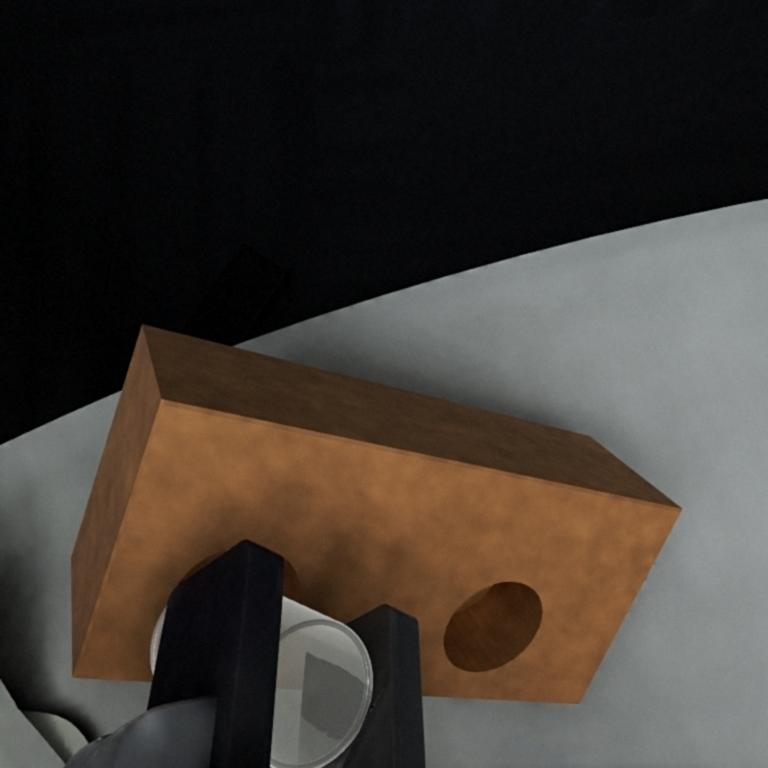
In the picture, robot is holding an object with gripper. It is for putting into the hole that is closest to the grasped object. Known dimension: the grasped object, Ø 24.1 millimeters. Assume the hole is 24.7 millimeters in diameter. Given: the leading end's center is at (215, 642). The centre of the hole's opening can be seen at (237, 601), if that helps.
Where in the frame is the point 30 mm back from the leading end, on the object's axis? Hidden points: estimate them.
(299, 688)

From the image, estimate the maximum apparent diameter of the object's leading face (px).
144 px

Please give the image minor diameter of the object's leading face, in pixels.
117 px

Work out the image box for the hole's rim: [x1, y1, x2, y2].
[170, 546, 300, 654]

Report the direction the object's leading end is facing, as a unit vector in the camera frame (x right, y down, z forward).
[-0.59, 0.03, 0.81]

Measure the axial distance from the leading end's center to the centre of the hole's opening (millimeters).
8 mm

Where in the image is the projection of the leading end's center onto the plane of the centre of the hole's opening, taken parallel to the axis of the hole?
(208, 612)

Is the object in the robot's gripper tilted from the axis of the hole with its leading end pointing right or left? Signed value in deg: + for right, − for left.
-20.2

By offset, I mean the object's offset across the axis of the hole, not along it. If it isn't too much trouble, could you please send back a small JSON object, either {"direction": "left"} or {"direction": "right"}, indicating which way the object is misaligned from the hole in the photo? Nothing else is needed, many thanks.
{"direction": "left"}

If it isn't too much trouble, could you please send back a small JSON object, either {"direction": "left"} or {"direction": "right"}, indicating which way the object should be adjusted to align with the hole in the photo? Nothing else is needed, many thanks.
{"direction": "right"}

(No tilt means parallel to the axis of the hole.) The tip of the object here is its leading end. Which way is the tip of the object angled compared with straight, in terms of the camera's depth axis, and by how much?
Away from the camera, 19.8°

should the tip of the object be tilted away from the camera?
no

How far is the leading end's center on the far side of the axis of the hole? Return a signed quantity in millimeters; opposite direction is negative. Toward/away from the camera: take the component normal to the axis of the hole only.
0

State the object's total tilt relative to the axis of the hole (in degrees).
28.0°
